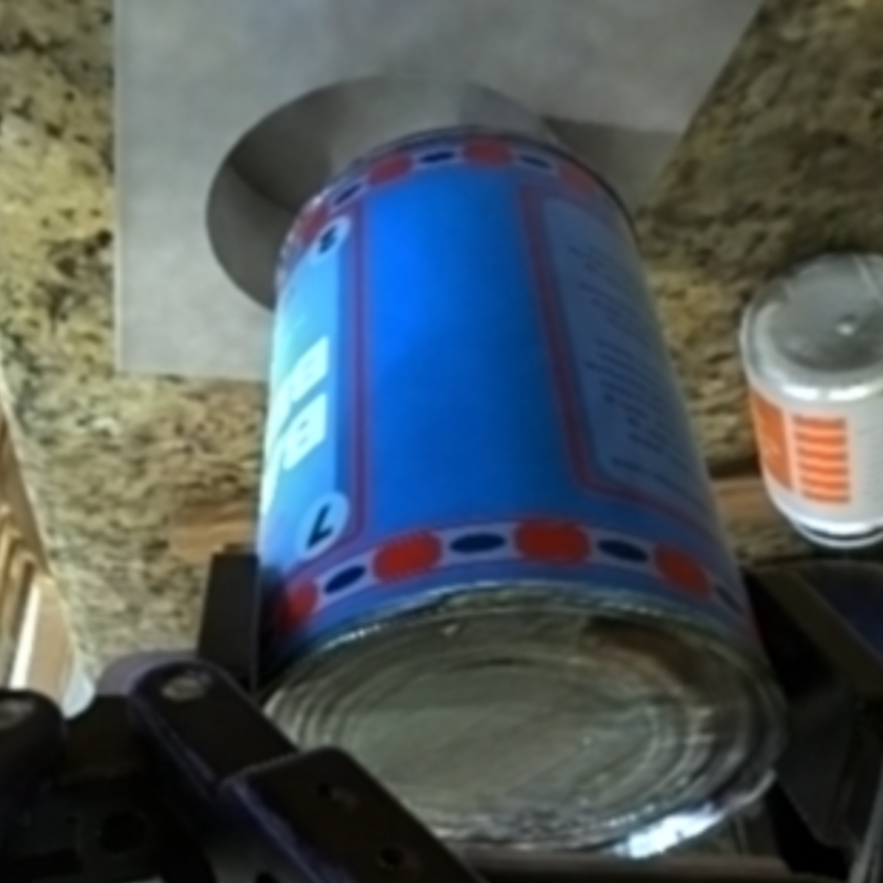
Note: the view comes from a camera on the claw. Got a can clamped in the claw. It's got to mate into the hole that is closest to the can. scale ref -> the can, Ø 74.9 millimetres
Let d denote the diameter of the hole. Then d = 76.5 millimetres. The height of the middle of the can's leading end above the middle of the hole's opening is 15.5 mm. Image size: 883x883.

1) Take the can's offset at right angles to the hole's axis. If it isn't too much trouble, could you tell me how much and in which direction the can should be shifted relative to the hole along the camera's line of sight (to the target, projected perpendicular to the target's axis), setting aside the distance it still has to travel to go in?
7 mm toward the camera
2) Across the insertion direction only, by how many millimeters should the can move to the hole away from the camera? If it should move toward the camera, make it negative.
-7 mm
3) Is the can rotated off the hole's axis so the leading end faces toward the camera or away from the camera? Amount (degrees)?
away, 16°
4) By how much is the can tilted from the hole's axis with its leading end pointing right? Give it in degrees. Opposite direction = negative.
0
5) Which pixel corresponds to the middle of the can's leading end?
[454, 295]
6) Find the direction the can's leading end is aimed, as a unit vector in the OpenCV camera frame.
[0.05, -0.74, 0.67]
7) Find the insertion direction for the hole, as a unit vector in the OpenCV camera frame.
[-0.01, -0.89, 0.45]
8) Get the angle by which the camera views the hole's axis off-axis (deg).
47°
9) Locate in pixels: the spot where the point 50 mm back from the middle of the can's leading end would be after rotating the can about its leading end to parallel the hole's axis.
[475, 505]
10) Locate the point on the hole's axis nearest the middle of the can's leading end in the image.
[390, 280]
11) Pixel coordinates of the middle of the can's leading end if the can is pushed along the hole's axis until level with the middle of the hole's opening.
[448, 238]
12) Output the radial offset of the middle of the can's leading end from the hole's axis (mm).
15 mm
